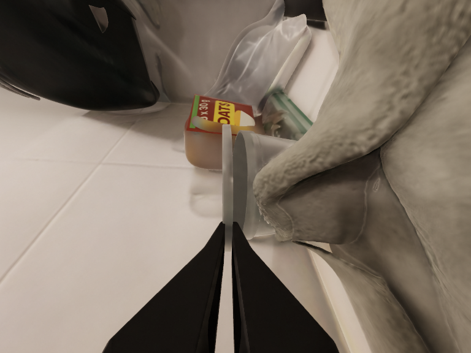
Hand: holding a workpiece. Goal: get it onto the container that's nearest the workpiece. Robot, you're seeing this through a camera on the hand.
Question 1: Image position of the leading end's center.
[229, 186]
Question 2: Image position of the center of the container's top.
[236, 183]
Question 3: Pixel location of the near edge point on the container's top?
[248, 183]
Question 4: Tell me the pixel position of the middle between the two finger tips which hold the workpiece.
[228, 228]
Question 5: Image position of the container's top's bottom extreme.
[235, 236]
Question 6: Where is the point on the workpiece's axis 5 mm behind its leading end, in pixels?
[224, 186]
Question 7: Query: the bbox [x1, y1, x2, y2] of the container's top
[230, 130, 247, 239]
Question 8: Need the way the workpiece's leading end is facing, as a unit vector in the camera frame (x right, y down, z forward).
[1.00, 0.00, 0.09]
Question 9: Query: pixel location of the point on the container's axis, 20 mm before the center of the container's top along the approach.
[218, 183]
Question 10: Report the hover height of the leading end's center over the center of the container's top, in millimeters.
9.4
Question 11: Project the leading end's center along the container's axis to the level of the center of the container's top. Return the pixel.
[238, 186]
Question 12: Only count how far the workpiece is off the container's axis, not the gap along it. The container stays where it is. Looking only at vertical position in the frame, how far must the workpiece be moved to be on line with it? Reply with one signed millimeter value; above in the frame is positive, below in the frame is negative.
+3.0 mm
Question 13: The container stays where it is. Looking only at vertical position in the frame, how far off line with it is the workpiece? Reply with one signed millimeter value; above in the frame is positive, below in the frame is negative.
-3.0 mm
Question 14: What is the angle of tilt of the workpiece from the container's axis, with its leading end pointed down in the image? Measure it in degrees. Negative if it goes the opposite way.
-1
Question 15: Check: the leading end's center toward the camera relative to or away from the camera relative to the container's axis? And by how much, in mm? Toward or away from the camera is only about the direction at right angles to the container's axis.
Hard to tell from this view: somewhere between 22.0 mm toward and 9.0 mm away. A closer look or another angle would help.
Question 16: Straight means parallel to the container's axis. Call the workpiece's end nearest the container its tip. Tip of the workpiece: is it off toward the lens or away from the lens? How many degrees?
Toward the lens, 3°
